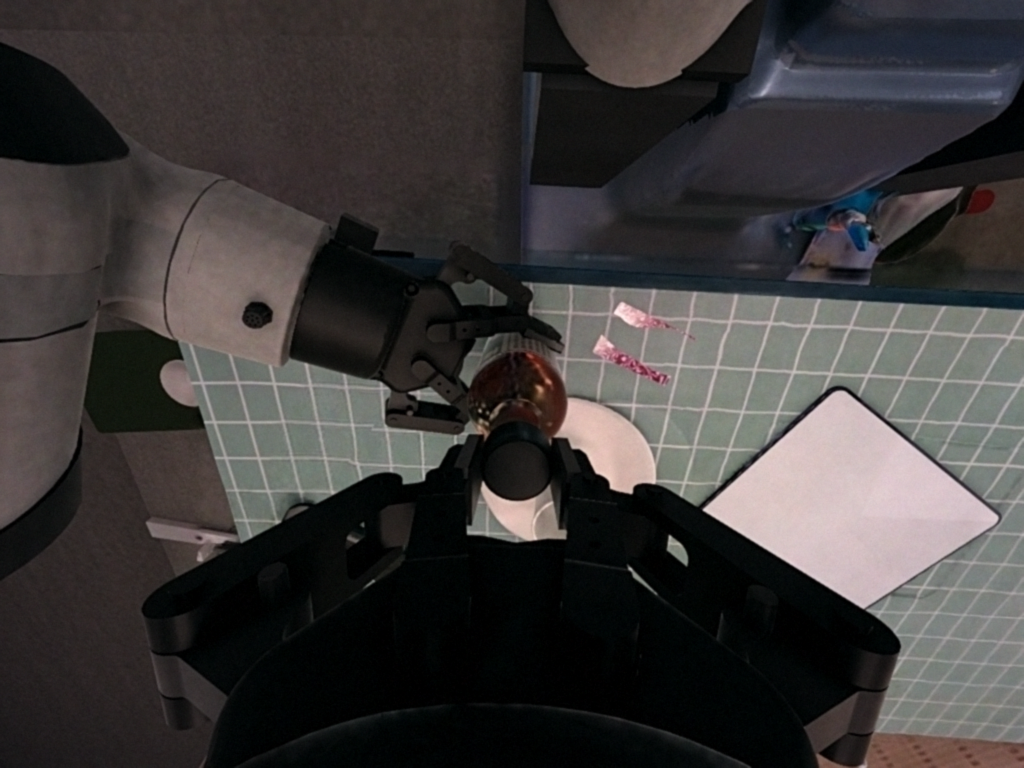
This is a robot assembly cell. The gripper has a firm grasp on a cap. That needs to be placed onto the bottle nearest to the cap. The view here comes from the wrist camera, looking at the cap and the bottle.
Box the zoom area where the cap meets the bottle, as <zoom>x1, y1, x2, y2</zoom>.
<zoom>420, 360, 570, 510</zoom>
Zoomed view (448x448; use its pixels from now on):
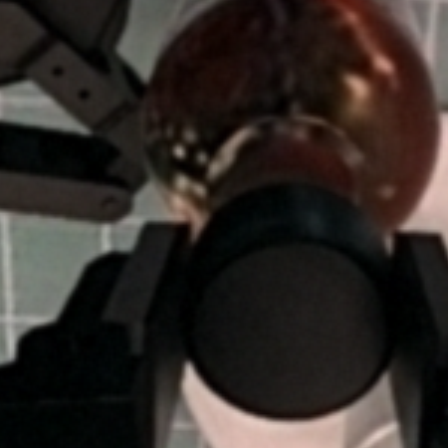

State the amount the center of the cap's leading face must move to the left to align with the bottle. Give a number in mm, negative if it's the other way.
0.5

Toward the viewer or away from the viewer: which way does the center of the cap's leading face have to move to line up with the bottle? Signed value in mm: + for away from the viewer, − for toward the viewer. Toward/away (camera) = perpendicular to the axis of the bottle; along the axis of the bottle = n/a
4.9

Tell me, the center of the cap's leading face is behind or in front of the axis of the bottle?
In front

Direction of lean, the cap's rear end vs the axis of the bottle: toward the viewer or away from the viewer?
Toward

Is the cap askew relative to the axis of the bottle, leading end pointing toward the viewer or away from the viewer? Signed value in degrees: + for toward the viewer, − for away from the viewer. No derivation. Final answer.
-4

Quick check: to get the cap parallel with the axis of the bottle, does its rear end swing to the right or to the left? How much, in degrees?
0°

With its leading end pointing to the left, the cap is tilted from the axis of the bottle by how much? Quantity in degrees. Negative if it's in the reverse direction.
0

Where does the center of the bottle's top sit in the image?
(287, 235)

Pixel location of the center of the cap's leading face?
(289, 275)

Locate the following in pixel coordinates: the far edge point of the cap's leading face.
(287, 363)

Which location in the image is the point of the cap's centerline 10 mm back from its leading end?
(289, 309)

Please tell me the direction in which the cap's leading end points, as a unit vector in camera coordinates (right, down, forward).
[0.02, -0.30, 0.95]

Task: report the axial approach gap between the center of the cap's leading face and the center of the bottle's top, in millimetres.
20.6

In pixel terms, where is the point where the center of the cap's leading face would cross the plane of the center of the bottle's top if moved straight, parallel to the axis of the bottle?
(291, 209)
